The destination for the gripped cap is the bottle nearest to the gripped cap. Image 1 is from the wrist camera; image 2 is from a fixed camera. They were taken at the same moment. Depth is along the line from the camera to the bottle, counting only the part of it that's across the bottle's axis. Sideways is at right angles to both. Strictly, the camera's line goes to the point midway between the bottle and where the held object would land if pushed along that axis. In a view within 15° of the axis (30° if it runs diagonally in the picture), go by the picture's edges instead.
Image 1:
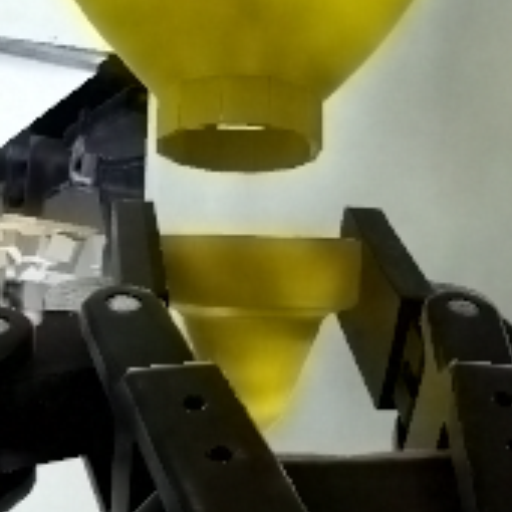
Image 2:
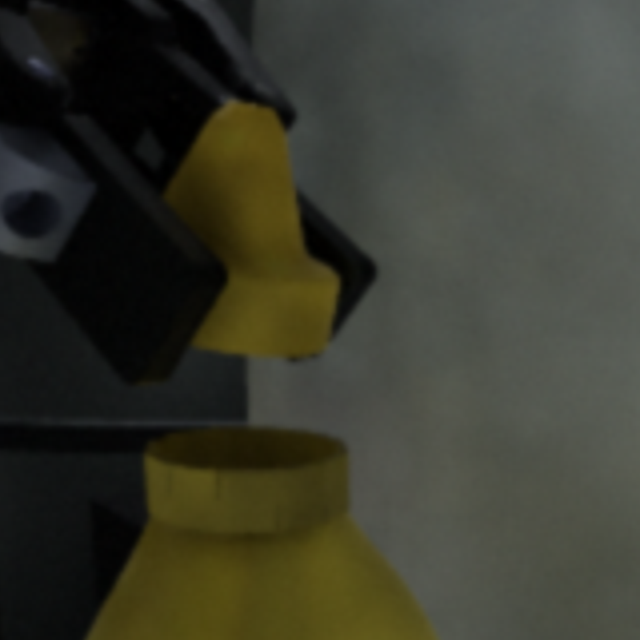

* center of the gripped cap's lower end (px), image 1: (254, 237)
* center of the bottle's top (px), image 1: (238, 150)
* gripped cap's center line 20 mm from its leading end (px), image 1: (251, 348)
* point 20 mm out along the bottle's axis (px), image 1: (236, 252)
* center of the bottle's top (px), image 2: (246, 447)
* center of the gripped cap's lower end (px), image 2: (211, 323)
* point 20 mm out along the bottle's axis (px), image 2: (243, 319)
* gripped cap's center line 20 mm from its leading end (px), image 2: (233, 200)
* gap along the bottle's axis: 19 mm
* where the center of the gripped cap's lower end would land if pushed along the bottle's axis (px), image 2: (214, 439)
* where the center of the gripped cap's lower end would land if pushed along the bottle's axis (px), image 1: (255, 138)

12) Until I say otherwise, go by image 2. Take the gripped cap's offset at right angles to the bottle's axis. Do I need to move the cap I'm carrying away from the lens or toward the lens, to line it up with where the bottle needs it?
I need to move it toward the lens.

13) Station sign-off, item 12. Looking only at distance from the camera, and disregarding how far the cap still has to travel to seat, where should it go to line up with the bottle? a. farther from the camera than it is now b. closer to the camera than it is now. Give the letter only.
b

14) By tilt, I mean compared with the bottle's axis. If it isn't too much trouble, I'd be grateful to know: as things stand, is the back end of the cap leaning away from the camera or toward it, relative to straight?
Toward

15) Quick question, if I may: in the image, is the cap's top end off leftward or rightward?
It is off 10° rightward.
